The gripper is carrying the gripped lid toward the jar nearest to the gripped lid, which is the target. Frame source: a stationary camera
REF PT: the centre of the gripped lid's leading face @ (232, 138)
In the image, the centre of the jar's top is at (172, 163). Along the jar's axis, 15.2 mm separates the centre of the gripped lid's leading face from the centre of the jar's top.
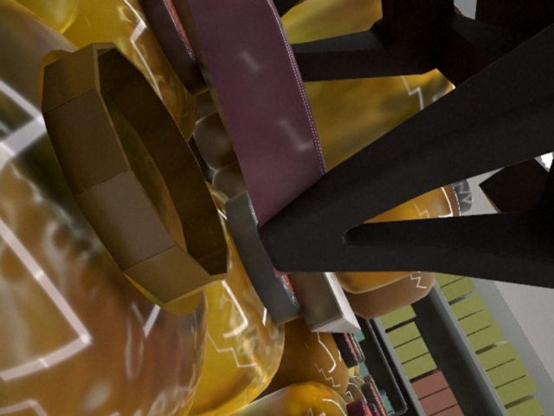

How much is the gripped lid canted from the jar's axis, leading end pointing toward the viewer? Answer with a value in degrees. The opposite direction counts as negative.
5
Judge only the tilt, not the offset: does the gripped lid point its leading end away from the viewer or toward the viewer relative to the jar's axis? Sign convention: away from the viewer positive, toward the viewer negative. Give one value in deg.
-5
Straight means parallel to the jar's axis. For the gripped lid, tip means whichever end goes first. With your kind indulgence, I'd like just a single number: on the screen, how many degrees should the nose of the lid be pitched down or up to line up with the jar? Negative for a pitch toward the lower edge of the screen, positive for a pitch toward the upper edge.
-8°
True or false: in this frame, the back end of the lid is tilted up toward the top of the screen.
False
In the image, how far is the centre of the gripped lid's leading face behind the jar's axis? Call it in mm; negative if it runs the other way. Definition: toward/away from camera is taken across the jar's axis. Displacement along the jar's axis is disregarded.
4.4
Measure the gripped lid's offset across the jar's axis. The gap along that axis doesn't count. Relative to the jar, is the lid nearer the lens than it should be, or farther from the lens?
Farther
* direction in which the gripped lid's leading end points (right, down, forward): [-0.95, 0.30, -0.04]
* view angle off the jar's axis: 77 degrees
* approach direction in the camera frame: [-0.91, 0.42, 0.06]
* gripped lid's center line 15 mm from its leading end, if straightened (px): (286, 112)
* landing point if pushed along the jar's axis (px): (178, 164)
